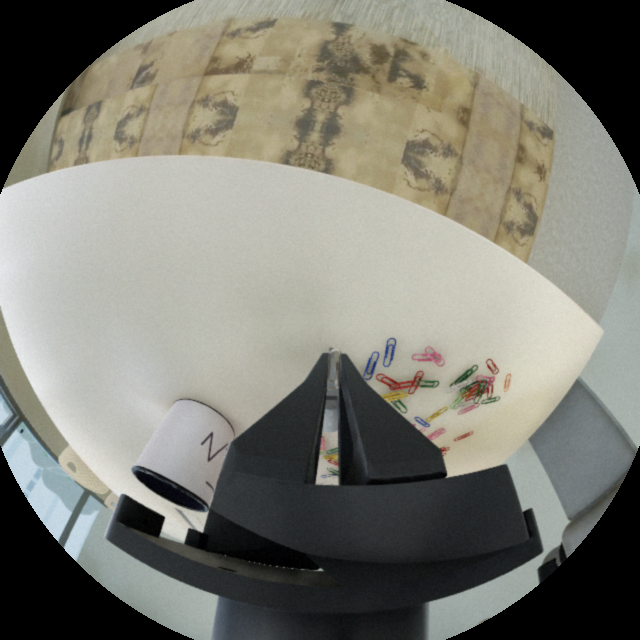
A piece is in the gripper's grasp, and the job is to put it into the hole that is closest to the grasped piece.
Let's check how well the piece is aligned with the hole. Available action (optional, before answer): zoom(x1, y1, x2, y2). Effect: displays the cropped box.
zoom(270, 340, 370, 440)
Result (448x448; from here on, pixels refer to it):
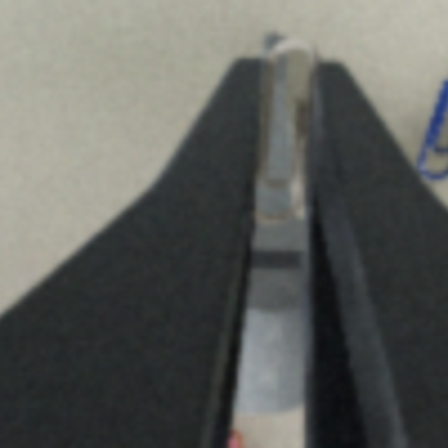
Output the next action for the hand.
Turn the piece 15° clockwise, as seen from its rear end. Then slide it straight in.
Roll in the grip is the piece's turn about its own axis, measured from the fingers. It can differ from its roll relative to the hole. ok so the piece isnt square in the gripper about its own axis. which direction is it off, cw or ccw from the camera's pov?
ccw
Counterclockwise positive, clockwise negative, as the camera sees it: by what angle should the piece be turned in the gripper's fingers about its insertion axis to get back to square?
-15°
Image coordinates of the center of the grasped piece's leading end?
(275, 221)
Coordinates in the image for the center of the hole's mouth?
(270, 259)
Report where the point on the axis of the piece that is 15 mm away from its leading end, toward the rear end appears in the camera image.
(282, 127)
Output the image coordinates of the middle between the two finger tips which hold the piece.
(285, 100)
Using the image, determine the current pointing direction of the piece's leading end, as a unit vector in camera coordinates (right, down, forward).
[-0.03, 0.89, 0.45]
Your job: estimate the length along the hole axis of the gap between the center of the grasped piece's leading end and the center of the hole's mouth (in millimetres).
7.5
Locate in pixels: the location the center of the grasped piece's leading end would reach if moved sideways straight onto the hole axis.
(273, 217)
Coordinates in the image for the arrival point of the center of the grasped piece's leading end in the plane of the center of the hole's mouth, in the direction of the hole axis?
(272, 263)
